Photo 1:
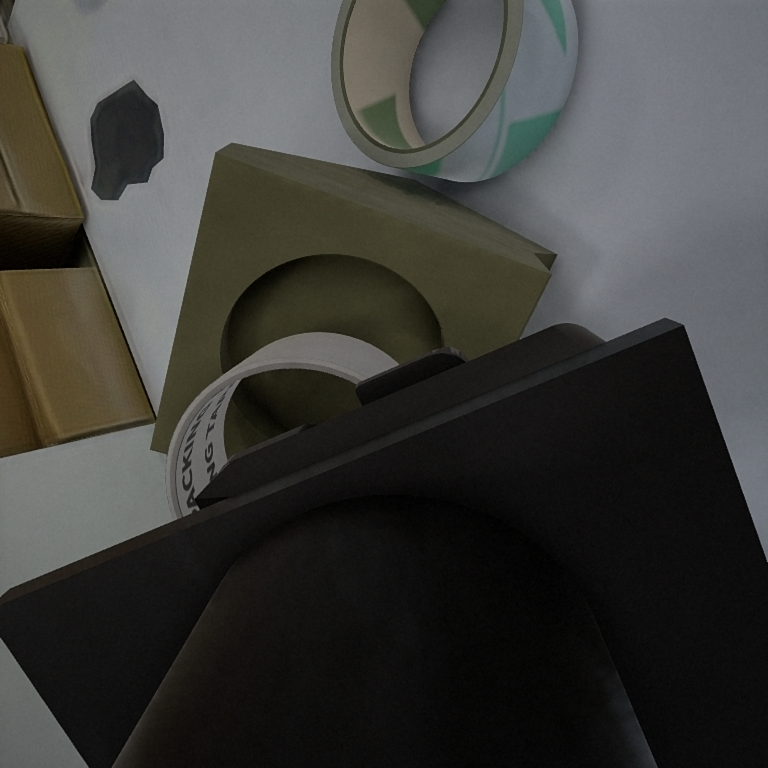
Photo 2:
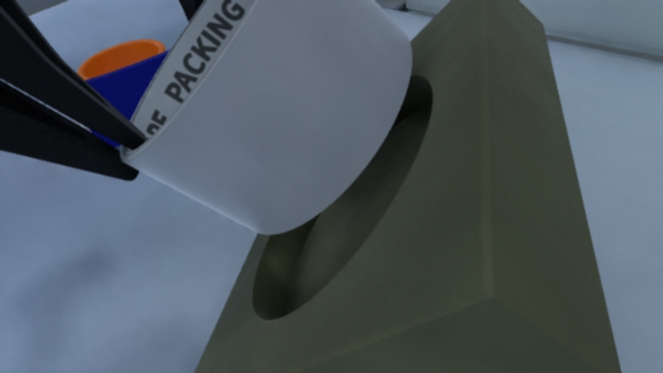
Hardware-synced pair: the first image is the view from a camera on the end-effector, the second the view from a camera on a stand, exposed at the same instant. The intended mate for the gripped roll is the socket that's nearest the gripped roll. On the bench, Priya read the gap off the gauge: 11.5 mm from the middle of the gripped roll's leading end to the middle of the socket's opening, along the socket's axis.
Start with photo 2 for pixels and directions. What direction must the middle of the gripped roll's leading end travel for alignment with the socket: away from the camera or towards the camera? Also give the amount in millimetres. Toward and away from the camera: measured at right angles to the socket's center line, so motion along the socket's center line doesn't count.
Towards, 22.9 mm

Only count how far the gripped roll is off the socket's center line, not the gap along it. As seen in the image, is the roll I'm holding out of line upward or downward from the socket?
upward

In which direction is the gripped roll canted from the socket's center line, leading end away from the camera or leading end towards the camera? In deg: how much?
Away, 15 deg

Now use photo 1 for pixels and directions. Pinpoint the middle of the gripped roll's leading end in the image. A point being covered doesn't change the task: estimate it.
(323, 441)

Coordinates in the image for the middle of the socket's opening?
(334, 364)

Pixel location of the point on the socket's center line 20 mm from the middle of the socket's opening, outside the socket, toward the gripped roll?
(331, 389)

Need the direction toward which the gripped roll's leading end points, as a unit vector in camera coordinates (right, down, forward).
[0.06, -0.24, 0.97]

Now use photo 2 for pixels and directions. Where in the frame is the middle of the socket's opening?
(331, 190)

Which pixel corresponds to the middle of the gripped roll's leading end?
(315, 124)

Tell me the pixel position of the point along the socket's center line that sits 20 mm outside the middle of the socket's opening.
(277, 152)

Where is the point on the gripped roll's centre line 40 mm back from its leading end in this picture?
(217, 51)

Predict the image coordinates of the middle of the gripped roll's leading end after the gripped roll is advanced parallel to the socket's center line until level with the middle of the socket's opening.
(341, 144)

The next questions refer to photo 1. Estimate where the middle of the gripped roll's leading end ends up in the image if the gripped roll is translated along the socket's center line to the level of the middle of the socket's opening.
(324, 424)

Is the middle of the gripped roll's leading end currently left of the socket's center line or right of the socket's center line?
Left
